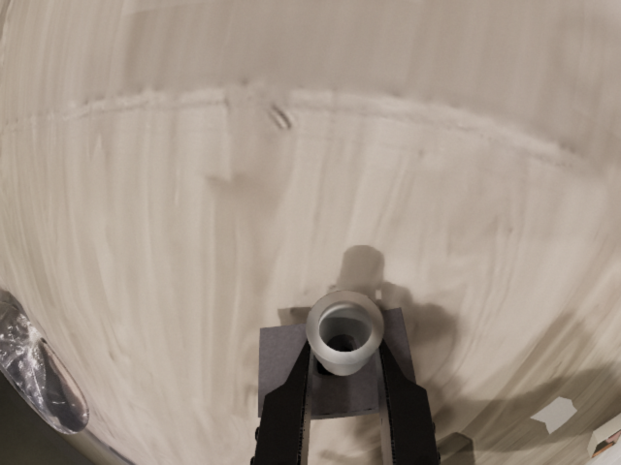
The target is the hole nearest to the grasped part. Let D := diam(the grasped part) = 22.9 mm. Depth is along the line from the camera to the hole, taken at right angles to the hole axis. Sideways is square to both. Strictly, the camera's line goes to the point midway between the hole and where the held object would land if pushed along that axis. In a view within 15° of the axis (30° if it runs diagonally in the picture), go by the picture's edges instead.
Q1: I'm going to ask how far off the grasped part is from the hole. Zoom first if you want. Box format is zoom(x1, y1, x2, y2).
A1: zoom(250, 285, 430, 465)
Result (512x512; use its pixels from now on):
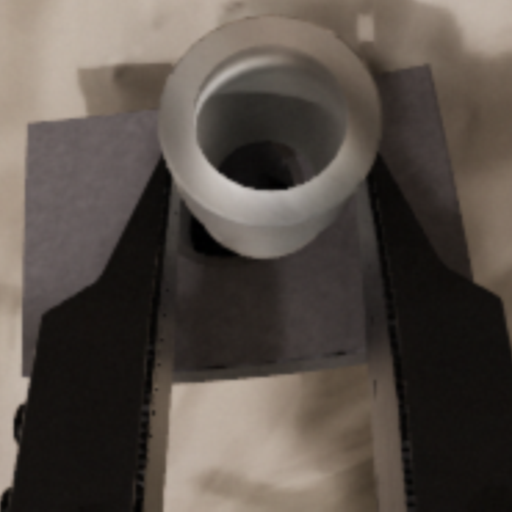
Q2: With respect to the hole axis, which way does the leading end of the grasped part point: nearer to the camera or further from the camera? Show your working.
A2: Leading end at (264, 191)
30 mm back along its center line: (268, 143)
If it were straight, that would be at (232, 120)
The difference has a component of 35.8 px nearer to the camera
At about 7.9 px/mm, that's 35.8 / 7.9 = 4.5 mm
Its rear end leans asin(4.5 / 30) = 9° that way, so its leading end points further from the camera
=> further
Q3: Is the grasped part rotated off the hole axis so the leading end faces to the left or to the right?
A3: left
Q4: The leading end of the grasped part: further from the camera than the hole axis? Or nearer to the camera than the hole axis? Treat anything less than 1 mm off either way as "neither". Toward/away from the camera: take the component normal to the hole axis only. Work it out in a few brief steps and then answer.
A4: Leading end at (264, 191), hole at (226, 193)
Gap along the axis ≈ 23.4 mm
Pushed straight in, it lands at (281, 227)
Its miss has a component of 55.4 px nearer to the camera
Scale that way ≈ 5.29 px/mm
Offset = 55.4 / 5.29 = 10.5 mm
=> nearer
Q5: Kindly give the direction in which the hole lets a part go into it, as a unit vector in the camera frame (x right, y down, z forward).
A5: [0.22, 0.63, 0.74]
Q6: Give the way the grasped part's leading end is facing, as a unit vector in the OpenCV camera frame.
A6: [0.09, 0.56, 0.82]
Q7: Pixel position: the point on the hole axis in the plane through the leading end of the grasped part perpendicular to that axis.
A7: (201, 152)
